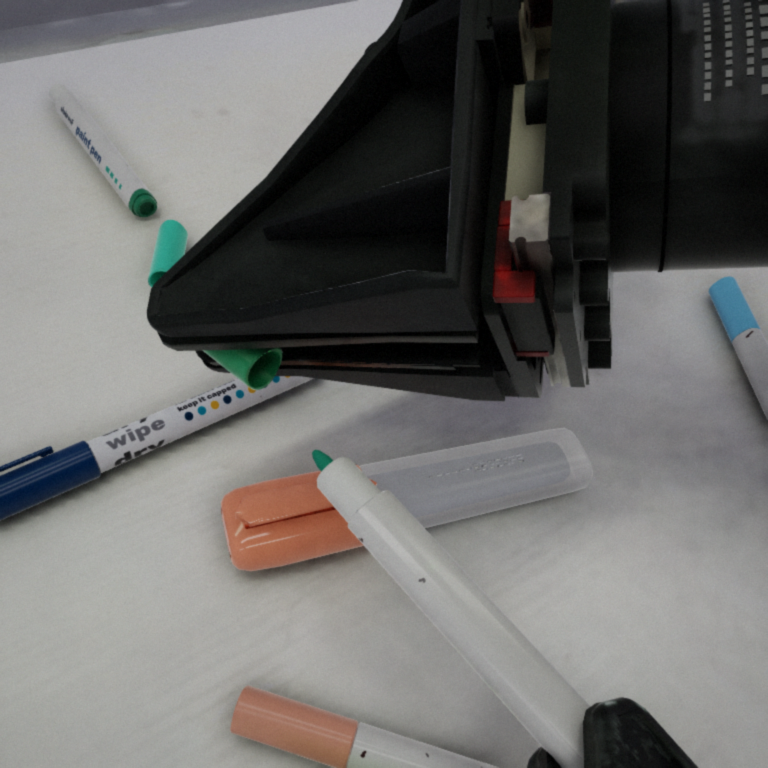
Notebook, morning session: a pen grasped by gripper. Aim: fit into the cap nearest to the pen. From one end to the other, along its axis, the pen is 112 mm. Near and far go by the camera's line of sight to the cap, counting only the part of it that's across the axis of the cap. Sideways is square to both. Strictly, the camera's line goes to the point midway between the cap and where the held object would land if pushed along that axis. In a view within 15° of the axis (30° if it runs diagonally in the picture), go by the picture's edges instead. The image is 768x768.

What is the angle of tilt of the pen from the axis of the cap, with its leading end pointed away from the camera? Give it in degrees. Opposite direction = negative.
-5
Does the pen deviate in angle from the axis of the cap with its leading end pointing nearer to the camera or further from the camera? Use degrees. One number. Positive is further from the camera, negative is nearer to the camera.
-5
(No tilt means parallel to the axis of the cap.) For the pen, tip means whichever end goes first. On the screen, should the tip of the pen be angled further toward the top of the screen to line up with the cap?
No
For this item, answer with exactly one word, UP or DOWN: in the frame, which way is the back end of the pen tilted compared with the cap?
DOWN
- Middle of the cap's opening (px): (264, 369)
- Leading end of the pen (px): (313, 450)
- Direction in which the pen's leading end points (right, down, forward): [-0.66, -0.66, 0.35]
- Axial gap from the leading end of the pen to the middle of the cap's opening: 22.9 mm
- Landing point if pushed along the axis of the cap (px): (244, 395)
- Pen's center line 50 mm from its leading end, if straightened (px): (494, 596)
